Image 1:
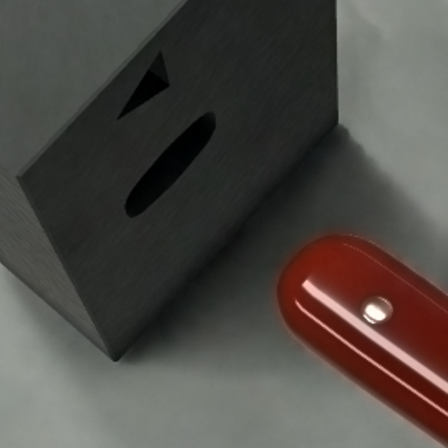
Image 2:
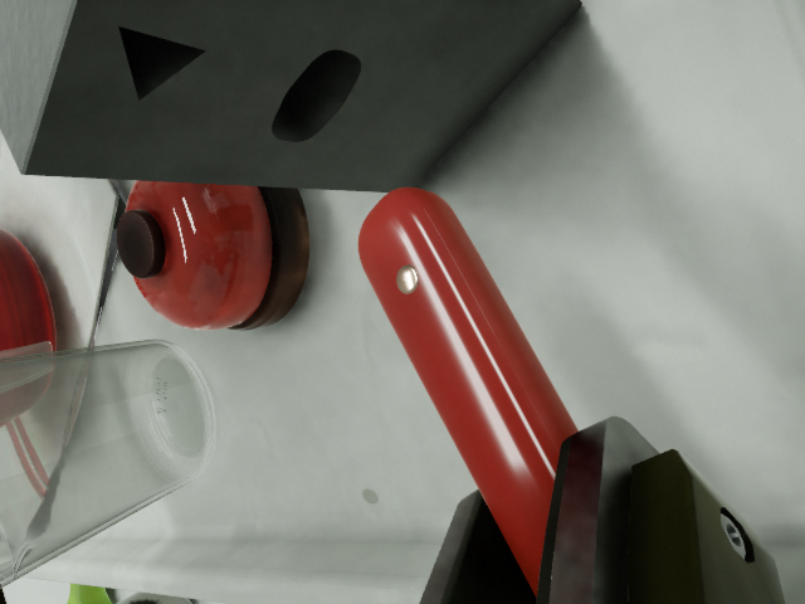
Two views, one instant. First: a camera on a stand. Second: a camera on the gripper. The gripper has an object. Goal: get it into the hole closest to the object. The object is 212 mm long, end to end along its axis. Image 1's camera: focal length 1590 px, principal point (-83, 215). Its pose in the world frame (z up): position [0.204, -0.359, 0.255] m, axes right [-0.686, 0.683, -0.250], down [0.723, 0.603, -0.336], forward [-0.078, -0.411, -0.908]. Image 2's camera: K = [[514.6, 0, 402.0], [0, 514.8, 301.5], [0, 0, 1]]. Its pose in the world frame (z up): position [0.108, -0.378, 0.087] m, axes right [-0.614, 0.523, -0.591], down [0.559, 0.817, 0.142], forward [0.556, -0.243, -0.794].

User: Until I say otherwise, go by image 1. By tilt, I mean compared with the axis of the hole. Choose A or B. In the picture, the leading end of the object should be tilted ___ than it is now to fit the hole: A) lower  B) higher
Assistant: B
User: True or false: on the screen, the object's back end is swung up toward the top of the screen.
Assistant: True
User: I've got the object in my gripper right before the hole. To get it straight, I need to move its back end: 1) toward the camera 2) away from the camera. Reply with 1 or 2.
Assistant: 2
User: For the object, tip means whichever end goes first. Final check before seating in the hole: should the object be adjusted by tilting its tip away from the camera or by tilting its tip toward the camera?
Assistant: It should be adjusted by tilting its tip 9° toward the camera.
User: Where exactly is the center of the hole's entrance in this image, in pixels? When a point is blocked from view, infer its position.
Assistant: (171, 165)
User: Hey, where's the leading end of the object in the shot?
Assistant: (293, 261)
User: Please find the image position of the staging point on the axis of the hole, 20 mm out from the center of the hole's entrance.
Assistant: (267, 241)
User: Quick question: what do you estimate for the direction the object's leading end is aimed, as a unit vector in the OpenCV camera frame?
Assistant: [-0.63, -0.54, 0.56]
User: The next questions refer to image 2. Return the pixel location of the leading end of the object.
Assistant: (386, 202)
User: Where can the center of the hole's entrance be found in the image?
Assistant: (316, 99)
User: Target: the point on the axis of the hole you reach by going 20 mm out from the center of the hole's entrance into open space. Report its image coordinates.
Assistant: (370, 180)
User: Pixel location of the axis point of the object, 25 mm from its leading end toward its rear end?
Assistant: (451, 322)
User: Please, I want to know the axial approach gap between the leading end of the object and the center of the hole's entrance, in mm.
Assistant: 25
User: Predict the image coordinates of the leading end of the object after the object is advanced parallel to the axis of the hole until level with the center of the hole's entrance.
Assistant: (317, 99)
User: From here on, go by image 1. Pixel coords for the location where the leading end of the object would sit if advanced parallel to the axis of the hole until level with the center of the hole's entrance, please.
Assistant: (171, 165)
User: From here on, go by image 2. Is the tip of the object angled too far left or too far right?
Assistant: Too far right
